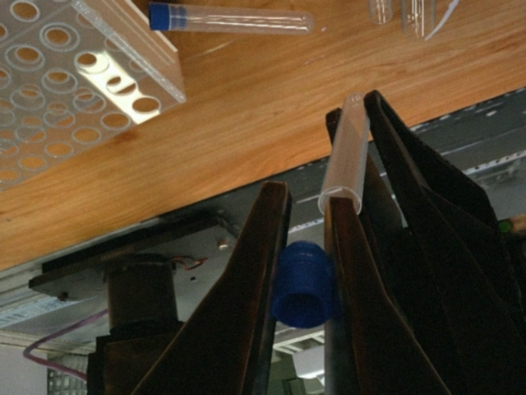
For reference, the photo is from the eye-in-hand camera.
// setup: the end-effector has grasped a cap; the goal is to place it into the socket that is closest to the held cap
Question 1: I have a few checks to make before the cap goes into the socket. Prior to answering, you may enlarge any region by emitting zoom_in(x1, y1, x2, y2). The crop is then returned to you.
zoom_in(190, 100, 390, 300)
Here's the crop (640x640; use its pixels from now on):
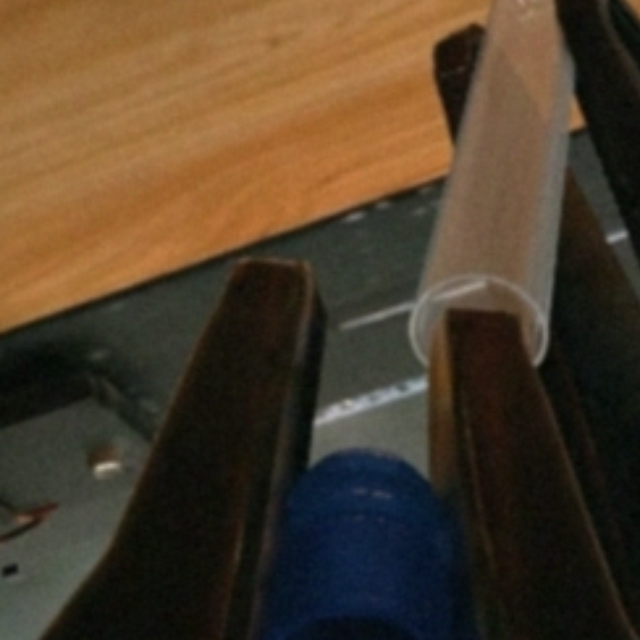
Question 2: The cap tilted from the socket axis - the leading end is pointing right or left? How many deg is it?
Left, 8°
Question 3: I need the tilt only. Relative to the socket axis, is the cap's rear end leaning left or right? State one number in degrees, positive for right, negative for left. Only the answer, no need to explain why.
8
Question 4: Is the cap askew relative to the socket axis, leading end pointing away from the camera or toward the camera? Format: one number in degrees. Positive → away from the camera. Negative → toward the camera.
-4
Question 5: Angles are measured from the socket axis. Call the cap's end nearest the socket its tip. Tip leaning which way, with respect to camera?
Toward the camera.
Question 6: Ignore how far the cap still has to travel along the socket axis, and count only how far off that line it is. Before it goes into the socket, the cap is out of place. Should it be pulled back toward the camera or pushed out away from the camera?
Pushed out
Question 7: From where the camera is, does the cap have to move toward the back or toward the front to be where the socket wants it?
back
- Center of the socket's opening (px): (477, 333)
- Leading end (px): (364, 492)
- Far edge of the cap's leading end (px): (354, 542)
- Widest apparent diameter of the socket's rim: 131 px
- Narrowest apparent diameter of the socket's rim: 106 px
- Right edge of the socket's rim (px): (541, 347)
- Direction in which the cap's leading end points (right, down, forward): [0.10, -0.62, 0.78]
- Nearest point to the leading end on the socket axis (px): (442, 525)
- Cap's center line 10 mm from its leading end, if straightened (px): (341, 584)
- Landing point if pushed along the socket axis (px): (411, 305)
